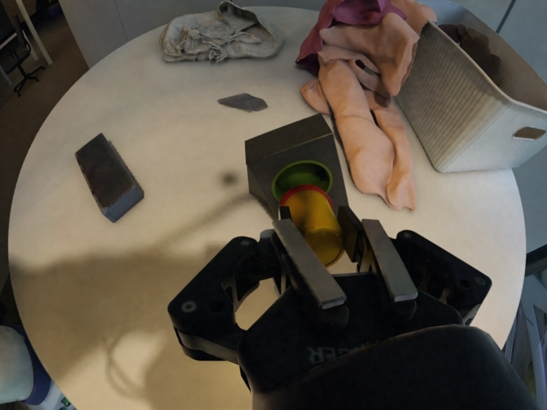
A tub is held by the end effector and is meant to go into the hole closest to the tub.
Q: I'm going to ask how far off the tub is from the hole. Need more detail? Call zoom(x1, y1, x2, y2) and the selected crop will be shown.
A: zoom(210, 140, 390, 320)
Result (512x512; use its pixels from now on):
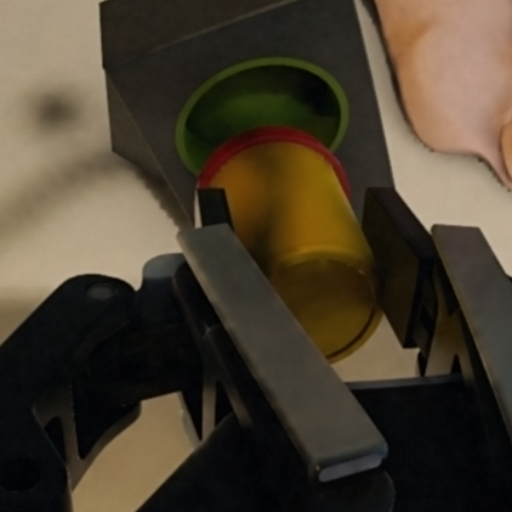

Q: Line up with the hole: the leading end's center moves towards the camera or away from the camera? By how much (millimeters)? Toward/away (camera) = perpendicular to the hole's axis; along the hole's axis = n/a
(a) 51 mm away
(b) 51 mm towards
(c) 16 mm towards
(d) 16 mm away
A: c

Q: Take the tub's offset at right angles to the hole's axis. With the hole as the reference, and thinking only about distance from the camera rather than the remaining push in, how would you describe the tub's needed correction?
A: Closer to the camera

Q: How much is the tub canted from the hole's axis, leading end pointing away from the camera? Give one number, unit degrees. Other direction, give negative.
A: 17
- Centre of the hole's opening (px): (263, 129)
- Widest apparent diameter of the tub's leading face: 145 px
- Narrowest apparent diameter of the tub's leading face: 124 px
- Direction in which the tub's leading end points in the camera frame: [-0.07, -0.48, 0.88]
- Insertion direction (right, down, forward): [-0.12, -0.72, 0.69]
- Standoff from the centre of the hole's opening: 8 mm
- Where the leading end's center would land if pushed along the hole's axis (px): (261, 170)
